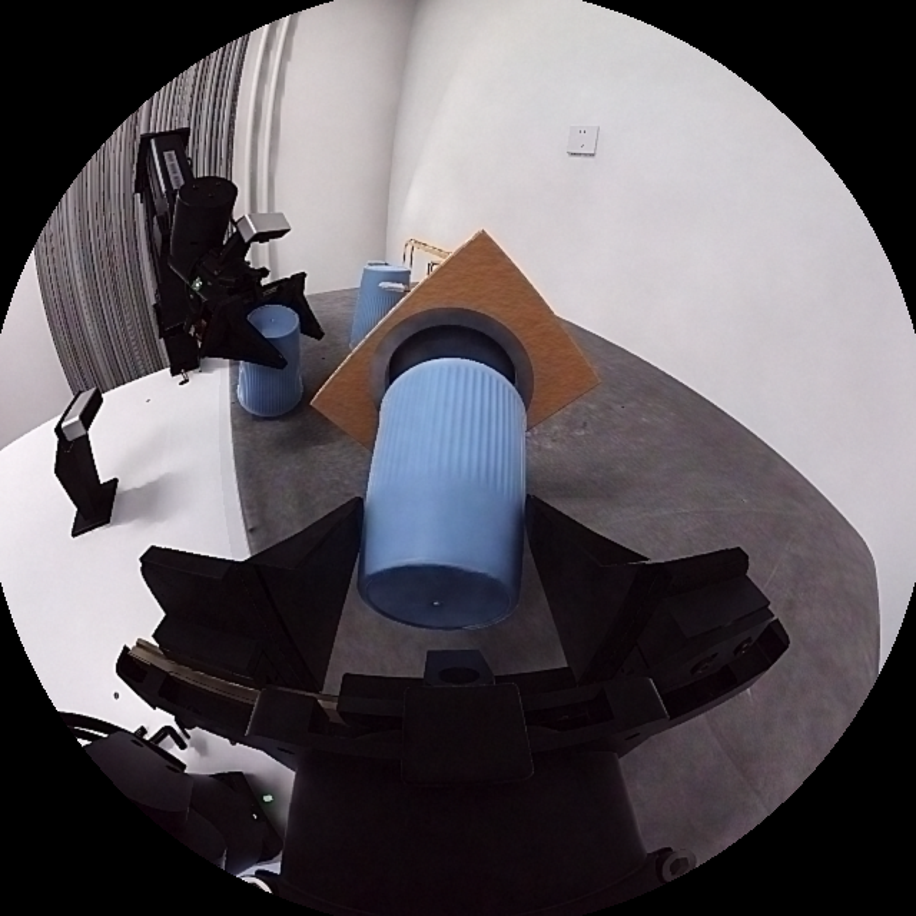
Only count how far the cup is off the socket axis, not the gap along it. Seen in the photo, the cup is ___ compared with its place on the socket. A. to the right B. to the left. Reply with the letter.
A
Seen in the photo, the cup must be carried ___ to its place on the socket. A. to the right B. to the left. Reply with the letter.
B
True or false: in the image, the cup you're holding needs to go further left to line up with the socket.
True
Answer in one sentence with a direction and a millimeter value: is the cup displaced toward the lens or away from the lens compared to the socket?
It is displaced 5 mm away from the lens.
